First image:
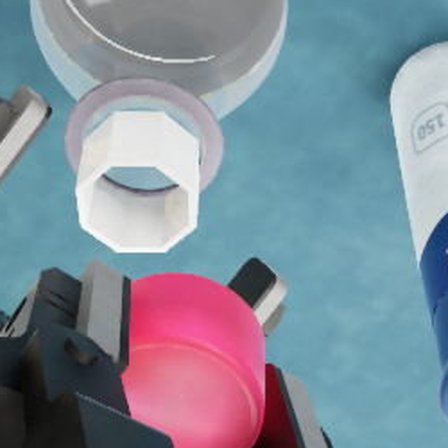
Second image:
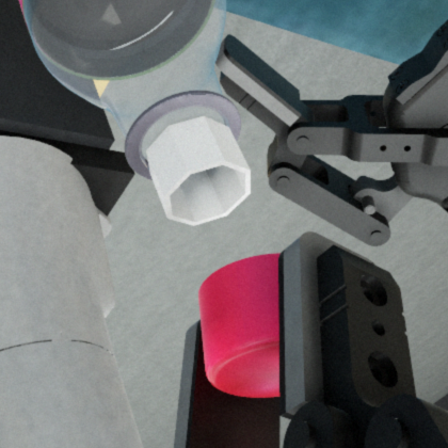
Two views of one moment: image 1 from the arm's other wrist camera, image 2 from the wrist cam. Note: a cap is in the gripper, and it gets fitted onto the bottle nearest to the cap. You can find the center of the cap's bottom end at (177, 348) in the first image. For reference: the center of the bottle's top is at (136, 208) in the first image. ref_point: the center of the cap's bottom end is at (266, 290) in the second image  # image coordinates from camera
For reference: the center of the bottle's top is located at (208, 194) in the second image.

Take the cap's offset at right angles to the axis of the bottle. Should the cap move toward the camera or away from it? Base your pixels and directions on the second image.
away

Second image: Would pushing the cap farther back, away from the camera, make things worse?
No

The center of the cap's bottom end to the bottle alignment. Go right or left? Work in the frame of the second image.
left

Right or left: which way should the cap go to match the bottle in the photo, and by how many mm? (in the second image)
Left, 3.4 mm

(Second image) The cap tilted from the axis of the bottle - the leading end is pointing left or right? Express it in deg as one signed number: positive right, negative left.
+13.6

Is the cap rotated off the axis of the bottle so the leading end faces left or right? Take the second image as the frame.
right
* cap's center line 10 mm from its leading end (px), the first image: (173, 382)
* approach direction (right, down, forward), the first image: [0.00, -0.71, 0.70]
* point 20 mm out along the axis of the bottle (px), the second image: (235, 256)
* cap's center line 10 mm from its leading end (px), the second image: (273, 332)
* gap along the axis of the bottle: 36.1 mm
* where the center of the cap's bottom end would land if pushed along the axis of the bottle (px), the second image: (212, 169)
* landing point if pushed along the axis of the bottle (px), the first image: (186, 213)
